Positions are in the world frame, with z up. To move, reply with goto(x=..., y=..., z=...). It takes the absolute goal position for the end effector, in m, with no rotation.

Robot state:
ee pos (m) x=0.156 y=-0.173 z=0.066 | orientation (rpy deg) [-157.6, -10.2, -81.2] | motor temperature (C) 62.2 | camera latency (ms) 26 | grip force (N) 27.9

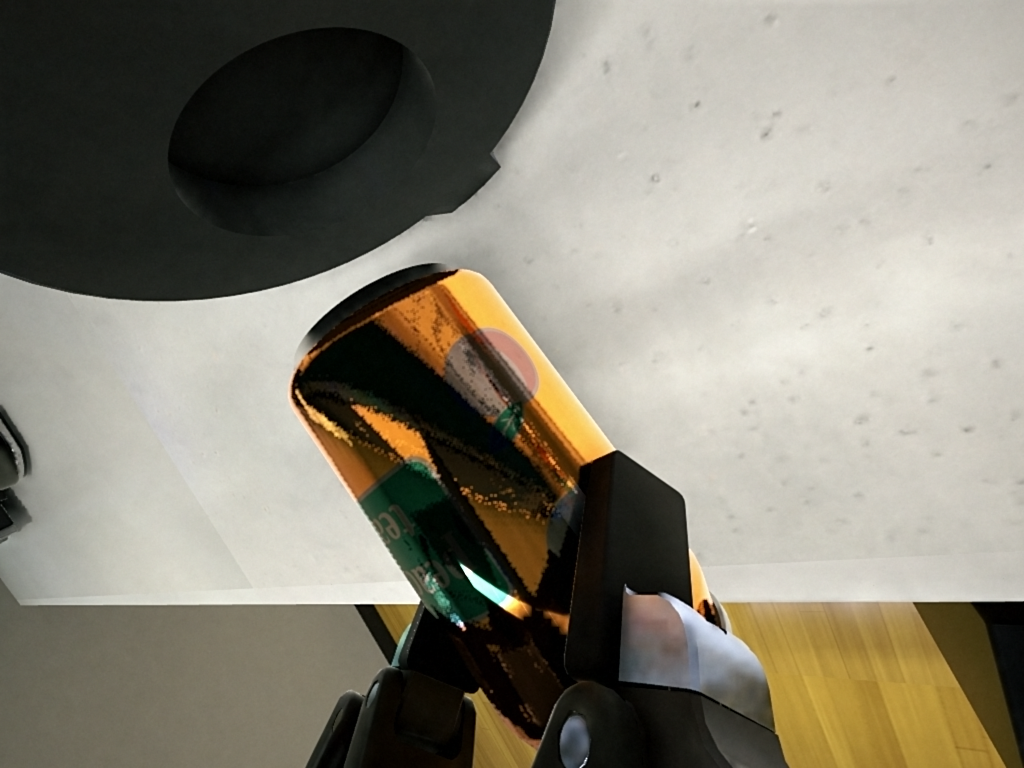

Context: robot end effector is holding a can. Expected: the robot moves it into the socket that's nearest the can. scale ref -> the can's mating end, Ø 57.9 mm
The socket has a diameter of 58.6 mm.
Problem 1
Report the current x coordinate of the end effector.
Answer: 0.156
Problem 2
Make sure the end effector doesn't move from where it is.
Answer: goto(x=0.156, y=-0.173, z=0.066)
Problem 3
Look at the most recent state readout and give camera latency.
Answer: 26 ms
